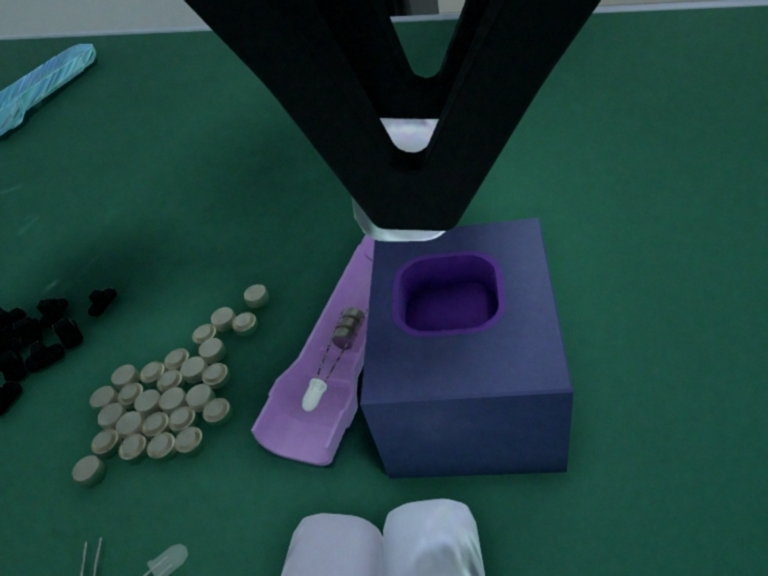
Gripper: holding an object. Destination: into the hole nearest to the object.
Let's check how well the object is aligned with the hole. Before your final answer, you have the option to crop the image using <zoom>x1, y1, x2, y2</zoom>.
<zoom>280, 20, 610, 350</zoom>
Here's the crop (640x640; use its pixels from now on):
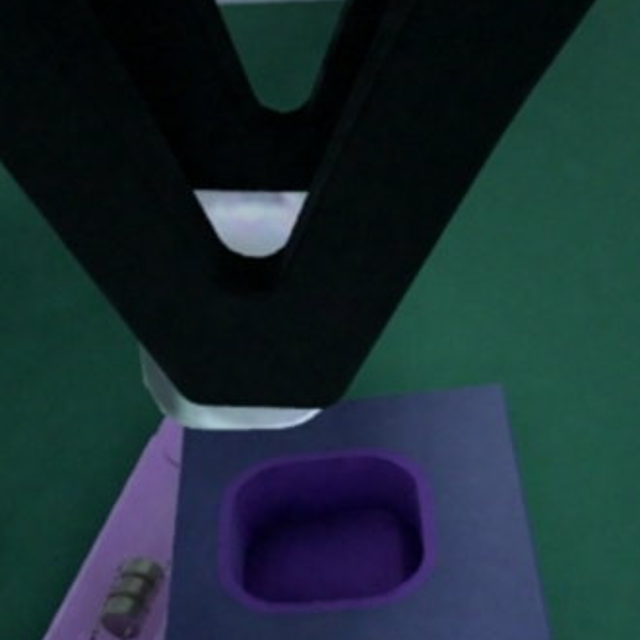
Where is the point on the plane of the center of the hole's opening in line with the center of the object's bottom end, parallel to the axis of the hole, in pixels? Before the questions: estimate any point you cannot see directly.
(277, 546)
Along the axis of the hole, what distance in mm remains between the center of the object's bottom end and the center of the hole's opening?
26 mm
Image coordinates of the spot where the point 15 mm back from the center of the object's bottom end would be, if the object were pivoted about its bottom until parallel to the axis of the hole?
(218, 260)
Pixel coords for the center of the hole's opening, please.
(324, 526)
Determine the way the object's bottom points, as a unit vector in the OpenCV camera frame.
[0.06, 0.68, 0.73]
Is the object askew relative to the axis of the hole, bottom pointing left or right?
left
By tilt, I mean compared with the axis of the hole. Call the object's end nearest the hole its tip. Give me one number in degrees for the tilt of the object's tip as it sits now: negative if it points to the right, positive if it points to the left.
+7°
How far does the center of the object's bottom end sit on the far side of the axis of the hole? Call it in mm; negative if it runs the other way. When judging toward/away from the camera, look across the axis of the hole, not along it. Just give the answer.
-2
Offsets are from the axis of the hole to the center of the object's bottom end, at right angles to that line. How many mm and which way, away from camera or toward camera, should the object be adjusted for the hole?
2 mm away from the camera.
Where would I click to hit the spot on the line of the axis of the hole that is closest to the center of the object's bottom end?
(298, 359)
